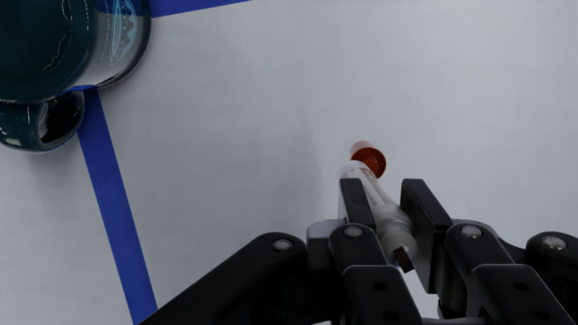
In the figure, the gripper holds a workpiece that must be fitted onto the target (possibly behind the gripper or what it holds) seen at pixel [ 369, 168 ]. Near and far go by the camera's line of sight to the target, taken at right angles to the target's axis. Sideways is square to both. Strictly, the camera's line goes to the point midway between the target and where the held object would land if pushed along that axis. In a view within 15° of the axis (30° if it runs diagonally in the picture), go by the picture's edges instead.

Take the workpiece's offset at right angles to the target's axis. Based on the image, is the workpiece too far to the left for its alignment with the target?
Yes
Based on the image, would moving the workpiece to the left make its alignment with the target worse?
Yes
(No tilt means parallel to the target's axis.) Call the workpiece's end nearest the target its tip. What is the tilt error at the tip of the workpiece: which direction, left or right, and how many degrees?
Left, 4°
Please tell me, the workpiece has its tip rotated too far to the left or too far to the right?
Too far to the left.
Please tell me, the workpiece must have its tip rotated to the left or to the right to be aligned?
To the right.
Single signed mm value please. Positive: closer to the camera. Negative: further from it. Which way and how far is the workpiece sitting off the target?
-1
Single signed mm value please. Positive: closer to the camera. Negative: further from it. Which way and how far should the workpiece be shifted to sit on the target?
1
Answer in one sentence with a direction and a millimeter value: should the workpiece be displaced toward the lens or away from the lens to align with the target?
It should be displaced 1 mm toward the lens.
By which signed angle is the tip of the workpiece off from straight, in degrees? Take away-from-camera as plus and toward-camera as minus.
+4°
